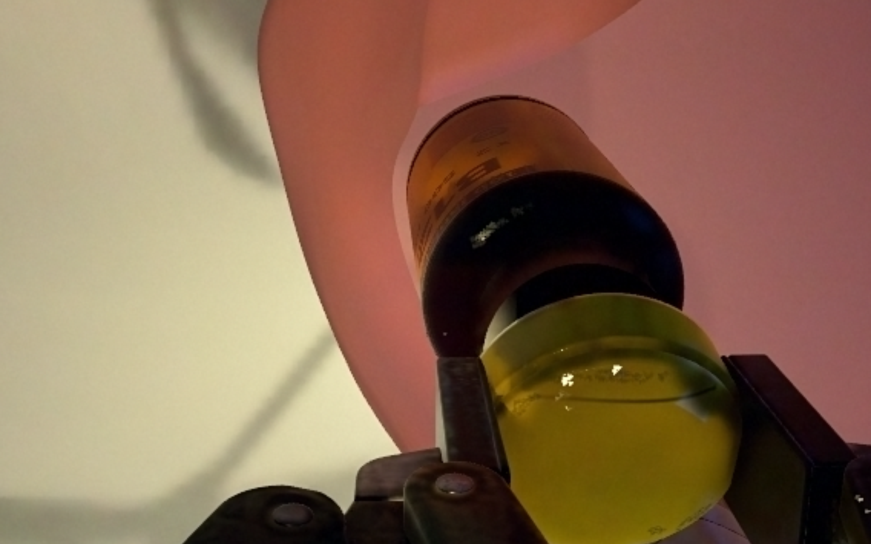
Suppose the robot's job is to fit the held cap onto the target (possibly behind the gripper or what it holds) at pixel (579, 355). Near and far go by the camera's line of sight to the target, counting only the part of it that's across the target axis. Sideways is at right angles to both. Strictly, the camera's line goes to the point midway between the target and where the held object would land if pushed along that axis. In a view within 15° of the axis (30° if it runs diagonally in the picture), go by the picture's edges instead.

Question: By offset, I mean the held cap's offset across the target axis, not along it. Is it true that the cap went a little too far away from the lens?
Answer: Yes
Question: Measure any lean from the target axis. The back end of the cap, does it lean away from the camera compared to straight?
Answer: Yes
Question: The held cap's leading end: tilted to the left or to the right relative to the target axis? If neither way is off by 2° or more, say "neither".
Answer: Right
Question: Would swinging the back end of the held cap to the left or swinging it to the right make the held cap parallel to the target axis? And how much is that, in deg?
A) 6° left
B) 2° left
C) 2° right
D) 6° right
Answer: D
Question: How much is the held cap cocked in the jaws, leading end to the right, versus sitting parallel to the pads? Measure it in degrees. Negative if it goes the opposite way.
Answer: -1
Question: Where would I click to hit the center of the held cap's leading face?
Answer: (593, 396)
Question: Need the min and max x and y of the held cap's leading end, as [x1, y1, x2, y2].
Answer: [465, 293, 722, 487]
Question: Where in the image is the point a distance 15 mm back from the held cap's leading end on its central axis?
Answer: (612, 466)
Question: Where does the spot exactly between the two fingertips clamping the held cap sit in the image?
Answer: (594, 413)
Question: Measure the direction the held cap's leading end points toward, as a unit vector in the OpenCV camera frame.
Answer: [-0.04, -0.55, 0.83]
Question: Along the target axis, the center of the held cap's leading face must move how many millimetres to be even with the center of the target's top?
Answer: 9.2 mm
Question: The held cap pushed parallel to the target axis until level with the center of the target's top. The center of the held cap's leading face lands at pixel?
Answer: (581, 371)
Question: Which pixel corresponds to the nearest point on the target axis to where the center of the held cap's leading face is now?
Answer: (591, 379)
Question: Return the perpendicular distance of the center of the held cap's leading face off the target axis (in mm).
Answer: 3.0 mm
